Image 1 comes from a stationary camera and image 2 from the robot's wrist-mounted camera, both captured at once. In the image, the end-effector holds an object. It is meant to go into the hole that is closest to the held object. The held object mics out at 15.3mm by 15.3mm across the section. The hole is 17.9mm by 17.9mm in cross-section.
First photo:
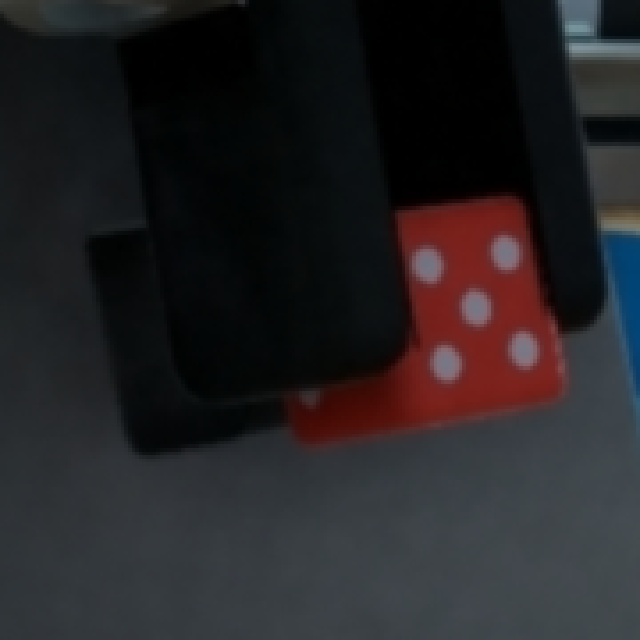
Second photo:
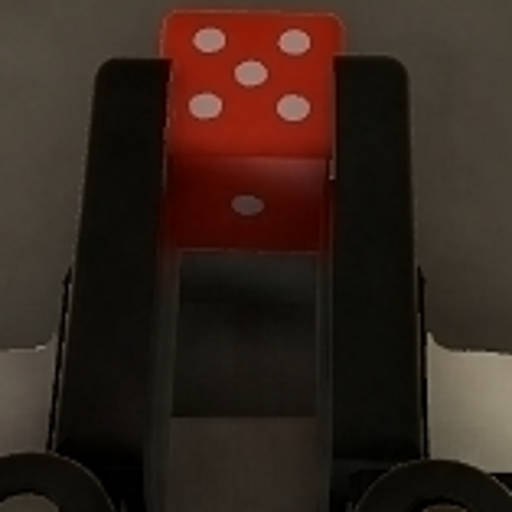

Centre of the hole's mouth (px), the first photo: (202,326)
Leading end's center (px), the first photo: (352,334)
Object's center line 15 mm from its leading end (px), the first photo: (474,308)
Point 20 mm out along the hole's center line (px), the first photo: (355,288)
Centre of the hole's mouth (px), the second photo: (252,331)
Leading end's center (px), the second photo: (250,186)
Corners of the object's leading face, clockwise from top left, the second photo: (169,116), (337,120), (337,260), (157,256)
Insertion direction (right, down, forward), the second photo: [0.01, 0.66, 0.75]
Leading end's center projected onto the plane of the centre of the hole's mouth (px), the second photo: (255,302)
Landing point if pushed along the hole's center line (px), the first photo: (208,368)

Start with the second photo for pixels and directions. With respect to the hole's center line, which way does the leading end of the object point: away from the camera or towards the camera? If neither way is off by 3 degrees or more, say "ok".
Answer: ok

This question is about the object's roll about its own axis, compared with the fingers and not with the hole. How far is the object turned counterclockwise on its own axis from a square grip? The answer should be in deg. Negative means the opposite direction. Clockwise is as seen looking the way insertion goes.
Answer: 0

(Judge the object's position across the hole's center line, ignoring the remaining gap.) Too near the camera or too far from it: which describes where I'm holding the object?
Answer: Too far from it.

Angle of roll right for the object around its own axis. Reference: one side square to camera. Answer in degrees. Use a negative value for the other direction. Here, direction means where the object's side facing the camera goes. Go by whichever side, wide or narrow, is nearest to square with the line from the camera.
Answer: -2
